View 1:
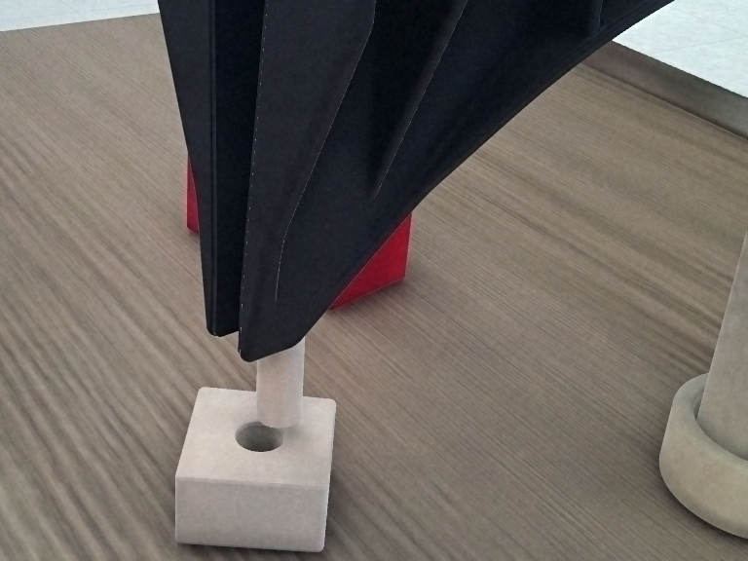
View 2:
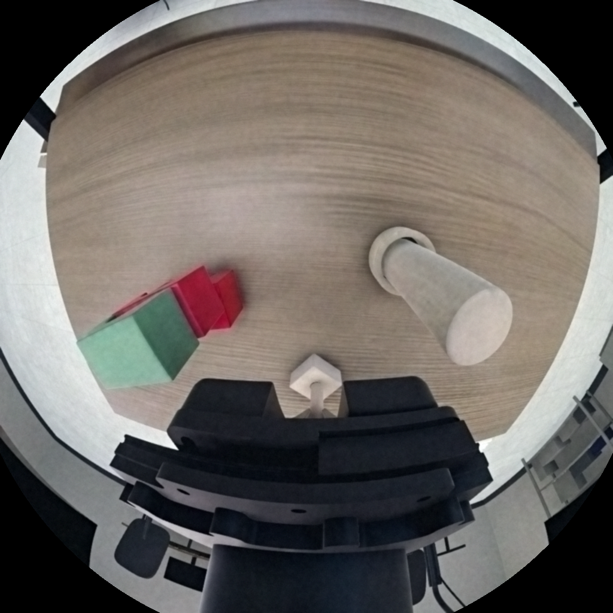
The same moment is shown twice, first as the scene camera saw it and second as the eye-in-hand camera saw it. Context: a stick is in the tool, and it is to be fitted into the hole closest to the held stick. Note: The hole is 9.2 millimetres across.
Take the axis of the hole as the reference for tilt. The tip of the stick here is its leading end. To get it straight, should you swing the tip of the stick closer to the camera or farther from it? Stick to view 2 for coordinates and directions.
farther
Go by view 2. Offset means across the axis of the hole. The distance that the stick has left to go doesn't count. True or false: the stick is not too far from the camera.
True
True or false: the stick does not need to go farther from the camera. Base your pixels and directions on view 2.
False
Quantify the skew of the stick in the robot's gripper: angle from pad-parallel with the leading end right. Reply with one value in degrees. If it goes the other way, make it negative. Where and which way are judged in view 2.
0
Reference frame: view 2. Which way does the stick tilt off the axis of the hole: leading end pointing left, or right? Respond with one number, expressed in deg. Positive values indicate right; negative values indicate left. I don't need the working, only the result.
0
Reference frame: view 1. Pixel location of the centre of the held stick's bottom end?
[278, 415]
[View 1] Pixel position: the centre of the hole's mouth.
[260, 435]
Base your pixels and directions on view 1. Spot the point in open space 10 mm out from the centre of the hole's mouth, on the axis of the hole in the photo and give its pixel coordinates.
[262, 393]
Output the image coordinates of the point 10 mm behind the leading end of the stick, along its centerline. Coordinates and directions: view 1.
[280, 373]
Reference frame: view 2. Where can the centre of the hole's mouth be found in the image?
[316, 386]
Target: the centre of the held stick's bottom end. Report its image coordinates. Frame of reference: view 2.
[316, 386]
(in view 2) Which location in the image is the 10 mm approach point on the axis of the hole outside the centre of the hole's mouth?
[316, 396]
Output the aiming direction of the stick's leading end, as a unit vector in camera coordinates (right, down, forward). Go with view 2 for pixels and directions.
[0.04, -0.44, 0.90]
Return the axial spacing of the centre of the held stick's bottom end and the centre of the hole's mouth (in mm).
3.5 mm
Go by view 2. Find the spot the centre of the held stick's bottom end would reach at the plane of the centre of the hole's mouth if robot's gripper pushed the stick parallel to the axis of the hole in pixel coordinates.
[317, 383]
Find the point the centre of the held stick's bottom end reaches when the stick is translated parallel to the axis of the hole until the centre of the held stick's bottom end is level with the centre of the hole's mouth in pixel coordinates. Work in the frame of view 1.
[278, 429]
